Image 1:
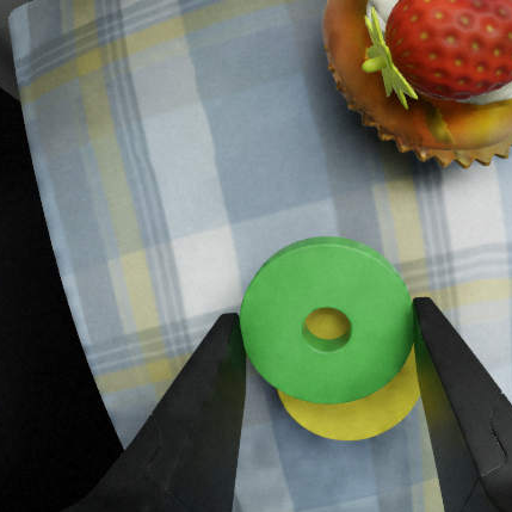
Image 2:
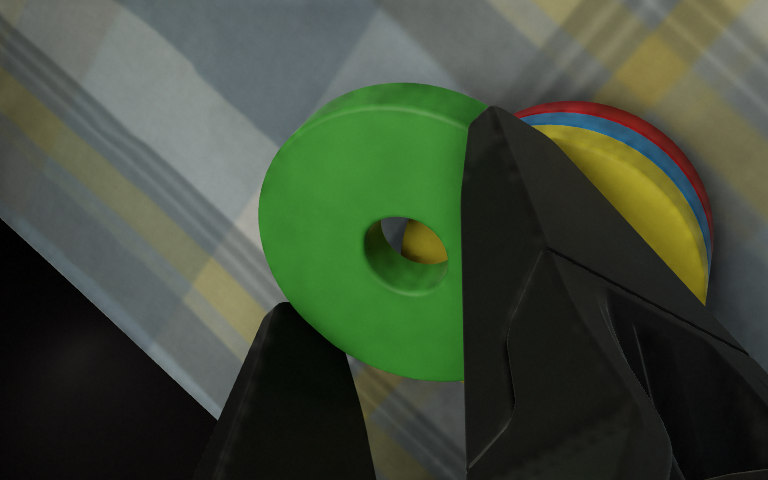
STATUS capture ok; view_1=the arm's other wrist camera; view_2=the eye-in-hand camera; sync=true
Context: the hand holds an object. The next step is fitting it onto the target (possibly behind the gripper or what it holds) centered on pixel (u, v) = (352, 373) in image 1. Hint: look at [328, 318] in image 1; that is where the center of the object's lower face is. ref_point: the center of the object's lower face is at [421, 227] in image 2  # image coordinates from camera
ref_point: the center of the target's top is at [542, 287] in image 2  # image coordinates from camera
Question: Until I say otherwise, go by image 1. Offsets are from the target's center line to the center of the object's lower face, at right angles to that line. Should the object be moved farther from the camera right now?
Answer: Yes
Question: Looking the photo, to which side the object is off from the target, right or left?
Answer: Left
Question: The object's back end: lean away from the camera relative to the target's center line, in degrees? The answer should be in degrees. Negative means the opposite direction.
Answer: 7.5
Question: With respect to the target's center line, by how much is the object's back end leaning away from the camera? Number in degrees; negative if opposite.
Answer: 7.5
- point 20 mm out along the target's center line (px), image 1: [360, 403]
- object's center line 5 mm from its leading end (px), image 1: [327, 325]
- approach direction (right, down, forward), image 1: [-0.02, -0.30, 0.95]
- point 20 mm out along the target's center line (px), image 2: [506, 351]
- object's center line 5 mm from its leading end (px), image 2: [410, 245]
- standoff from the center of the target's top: 5 mm
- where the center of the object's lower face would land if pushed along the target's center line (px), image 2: [432, 216]
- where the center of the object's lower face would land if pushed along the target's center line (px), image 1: [327, 313]
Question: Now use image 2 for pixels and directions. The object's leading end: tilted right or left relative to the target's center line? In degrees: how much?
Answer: 1.9° left
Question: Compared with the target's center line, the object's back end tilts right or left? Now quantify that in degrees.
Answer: 1.9° right
